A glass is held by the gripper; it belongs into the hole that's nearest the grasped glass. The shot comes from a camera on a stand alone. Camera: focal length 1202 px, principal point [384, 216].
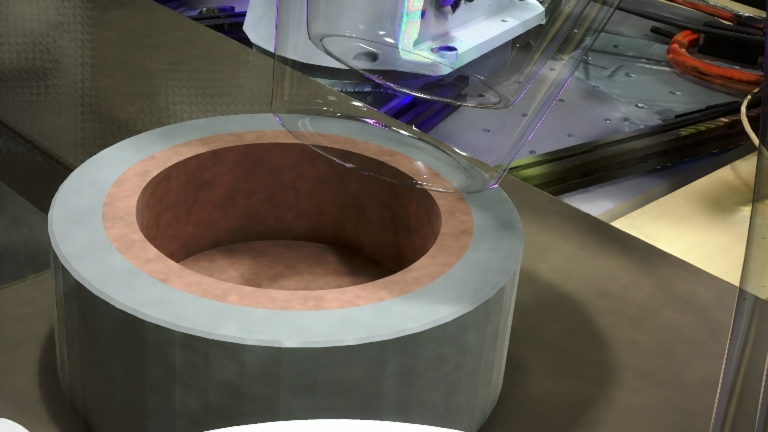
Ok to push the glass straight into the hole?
No. Tilt the glass's upper end 15° left and 11° toward the camera, pivoting on its bottom. Shift the glass 17.4 mm left and 5.1 mm toward the camera. Then push it straight in.

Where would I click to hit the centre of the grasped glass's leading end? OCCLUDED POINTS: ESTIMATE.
[383, 150]

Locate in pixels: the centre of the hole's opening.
[290, 208]

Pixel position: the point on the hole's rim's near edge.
[279, 290]

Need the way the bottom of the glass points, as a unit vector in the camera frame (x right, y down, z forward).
[-0.32, 0.90, 0.29]

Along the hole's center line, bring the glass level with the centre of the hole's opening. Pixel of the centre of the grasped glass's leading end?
[378, 202]

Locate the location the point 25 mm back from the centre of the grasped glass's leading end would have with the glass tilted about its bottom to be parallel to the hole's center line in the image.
[393, 30]

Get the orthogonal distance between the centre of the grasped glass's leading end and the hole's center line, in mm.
18.1 mm
